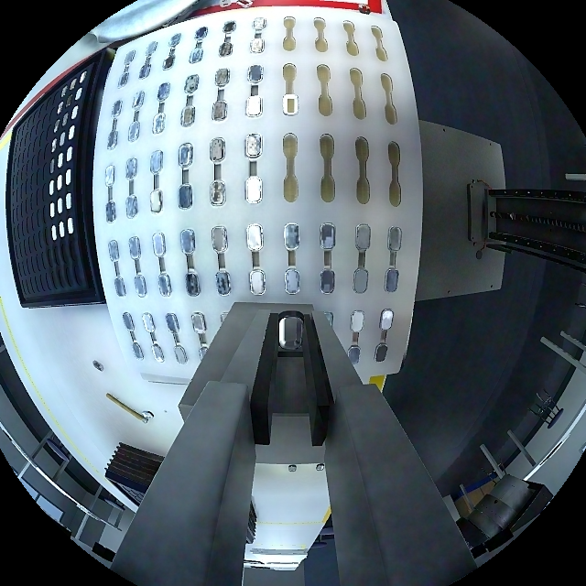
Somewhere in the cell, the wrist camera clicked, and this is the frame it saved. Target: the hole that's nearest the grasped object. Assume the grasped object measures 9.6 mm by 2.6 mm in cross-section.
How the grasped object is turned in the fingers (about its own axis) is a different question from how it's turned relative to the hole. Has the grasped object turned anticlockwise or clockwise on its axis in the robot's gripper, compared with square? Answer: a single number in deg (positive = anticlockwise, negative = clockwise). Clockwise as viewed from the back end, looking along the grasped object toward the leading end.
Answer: 3
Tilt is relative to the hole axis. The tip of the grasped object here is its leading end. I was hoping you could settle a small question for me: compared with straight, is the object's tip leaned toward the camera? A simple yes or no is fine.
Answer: No
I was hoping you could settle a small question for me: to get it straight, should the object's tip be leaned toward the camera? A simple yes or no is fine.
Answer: Yes
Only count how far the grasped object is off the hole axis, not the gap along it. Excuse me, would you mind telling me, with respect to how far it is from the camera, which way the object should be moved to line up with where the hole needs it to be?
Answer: Farther from the camera
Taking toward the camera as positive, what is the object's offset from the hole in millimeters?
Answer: 2 mm
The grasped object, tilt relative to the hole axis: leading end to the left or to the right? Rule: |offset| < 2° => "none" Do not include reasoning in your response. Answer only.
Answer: none
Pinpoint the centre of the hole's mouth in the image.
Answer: (289, 354)
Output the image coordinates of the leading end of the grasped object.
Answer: (290, 348)
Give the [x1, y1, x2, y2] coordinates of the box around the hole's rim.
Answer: [275, 351, 303, 357]
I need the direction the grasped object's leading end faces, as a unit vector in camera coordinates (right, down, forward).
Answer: [-0.03, 0.88, 0.48]
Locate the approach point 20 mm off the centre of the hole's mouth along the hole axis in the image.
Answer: (291, 305)
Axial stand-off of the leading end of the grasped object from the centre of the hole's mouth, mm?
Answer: 4 mm
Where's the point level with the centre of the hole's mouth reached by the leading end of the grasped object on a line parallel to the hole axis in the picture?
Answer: (289, 357)
